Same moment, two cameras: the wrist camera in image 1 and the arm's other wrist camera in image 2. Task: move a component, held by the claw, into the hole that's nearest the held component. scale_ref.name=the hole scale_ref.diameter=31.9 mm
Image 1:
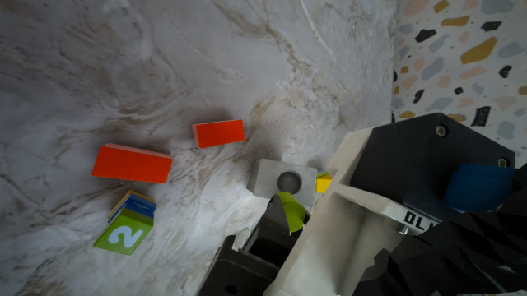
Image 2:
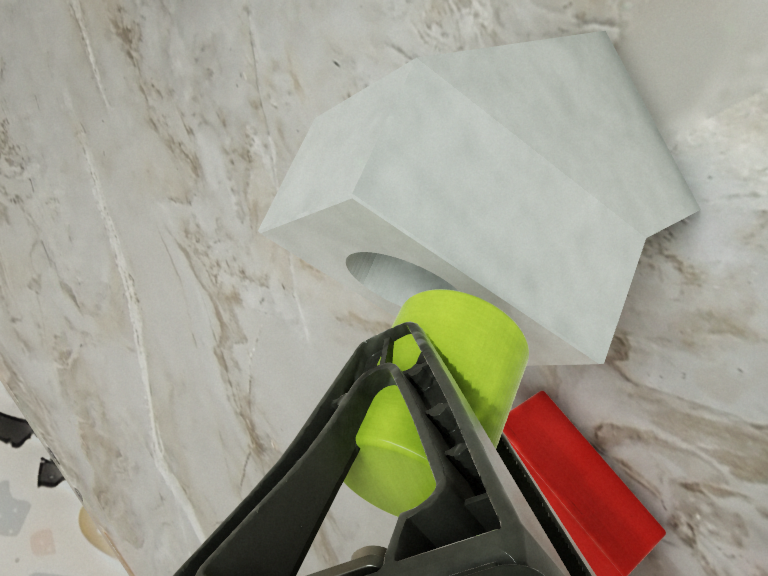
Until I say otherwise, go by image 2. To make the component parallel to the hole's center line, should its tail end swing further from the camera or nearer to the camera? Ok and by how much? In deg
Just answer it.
17° further
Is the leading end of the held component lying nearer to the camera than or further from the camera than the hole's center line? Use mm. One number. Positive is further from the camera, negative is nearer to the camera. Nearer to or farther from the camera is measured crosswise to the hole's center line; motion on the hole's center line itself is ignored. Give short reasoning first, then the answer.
Leading end at (464, 333), hole at (407, 286)
Gap along the axis ≈ 12.3 mm
Pushed straight in, it lands at (484, 282)
Its miss has a component of 33.2 px nearer to the camera
Scale that way ≈ 1.53 px/mm
Offset = 33.2 / 1.53 = 21.7 mm
=> -21.7
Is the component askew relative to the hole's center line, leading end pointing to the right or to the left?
right
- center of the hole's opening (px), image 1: (289, 182)
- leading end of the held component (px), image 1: (283, 203)
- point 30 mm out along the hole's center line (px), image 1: (291, 179)
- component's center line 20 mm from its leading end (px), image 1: (287, 210)
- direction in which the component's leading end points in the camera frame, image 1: [-0.05, 0.02, 1.00]
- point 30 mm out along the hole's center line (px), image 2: (357, 401)
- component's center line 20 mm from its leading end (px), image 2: (431, 410)
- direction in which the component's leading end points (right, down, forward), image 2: [0.38, -0.72, 0.58]
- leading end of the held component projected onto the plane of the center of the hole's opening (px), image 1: (283, 203)
